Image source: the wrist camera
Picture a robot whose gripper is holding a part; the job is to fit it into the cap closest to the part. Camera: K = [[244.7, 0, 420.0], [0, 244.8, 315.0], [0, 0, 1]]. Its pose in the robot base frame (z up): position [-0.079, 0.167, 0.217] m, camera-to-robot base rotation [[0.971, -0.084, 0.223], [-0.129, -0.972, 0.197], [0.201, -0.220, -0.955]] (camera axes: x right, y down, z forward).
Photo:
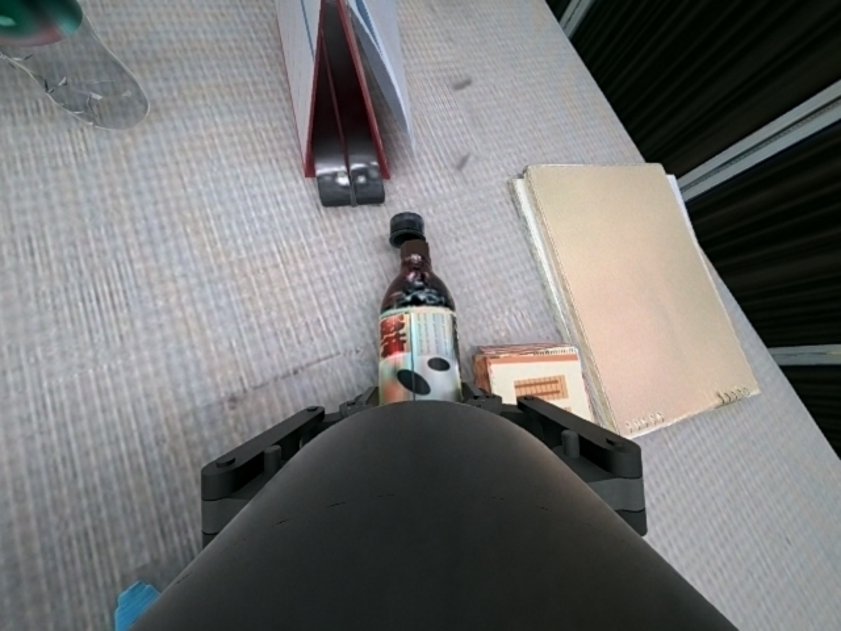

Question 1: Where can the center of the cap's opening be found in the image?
(407, 240)
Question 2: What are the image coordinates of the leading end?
(415, 247)
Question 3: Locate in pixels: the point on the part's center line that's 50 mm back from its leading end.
(417, 304)
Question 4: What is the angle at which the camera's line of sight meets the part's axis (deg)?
62°
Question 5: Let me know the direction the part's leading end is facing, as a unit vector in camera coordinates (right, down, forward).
[-0.04, -0.97, 0.22]
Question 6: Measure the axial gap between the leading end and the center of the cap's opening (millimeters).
5.7 mm
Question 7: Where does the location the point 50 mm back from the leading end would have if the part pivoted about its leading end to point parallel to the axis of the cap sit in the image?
(417, 304)
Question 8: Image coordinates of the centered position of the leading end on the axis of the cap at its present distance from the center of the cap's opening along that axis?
(407, 247)
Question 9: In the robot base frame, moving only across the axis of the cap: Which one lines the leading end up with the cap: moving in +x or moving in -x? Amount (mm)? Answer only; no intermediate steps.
-x, 6.0 mm
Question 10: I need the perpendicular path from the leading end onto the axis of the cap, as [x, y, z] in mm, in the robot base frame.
[-6.0, 0.6, -0.8]
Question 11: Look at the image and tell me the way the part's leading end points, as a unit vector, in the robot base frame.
[0.09, 1.00, -0.01]
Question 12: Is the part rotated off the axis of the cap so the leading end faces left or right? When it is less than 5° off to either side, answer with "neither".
neither
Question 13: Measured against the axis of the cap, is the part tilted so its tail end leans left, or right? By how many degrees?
0°
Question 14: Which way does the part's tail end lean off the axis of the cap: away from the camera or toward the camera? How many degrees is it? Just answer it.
0°
